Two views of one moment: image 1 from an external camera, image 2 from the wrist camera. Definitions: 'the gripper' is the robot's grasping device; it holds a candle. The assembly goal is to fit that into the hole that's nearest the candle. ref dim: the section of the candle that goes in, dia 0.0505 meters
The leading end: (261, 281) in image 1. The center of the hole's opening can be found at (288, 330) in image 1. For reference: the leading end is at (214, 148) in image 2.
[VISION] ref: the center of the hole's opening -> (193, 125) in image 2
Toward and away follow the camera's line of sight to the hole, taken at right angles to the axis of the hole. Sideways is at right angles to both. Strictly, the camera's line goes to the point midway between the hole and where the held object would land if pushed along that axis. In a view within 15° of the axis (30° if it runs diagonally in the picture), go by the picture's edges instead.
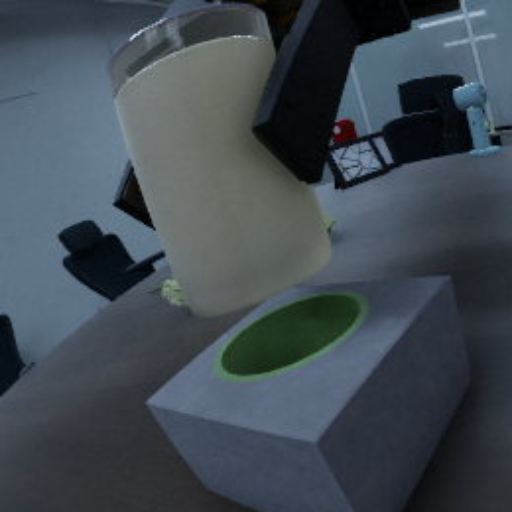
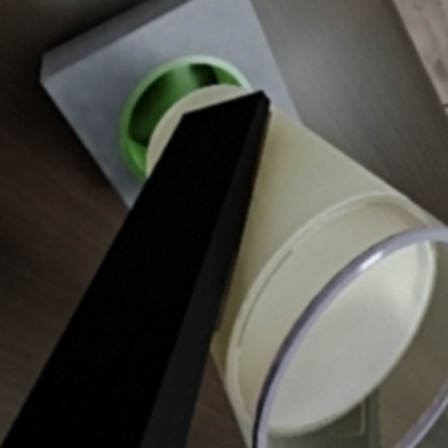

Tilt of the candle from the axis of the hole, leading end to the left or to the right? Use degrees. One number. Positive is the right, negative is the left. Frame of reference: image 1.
-1

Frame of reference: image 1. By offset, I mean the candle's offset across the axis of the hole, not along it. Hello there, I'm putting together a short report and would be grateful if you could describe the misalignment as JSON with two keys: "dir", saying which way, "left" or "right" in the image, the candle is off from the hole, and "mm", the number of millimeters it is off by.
{"dir": "left", "mm": 1.9}

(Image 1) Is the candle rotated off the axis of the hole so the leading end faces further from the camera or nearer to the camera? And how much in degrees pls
Nearer, 1°
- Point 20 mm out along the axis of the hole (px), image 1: (266, 277)
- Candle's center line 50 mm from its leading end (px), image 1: (211, 136)
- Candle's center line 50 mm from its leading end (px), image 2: (285, 239)
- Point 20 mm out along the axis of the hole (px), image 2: (211, 145)
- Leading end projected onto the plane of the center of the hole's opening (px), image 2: (196, 128)
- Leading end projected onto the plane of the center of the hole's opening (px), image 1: (282, 331)

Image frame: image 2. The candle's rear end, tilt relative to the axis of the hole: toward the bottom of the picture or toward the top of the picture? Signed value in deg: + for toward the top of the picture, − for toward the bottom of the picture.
-1

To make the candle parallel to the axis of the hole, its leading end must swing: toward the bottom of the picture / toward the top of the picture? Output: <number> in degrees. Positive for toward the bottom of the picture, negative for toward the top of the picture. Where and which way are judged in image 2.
1
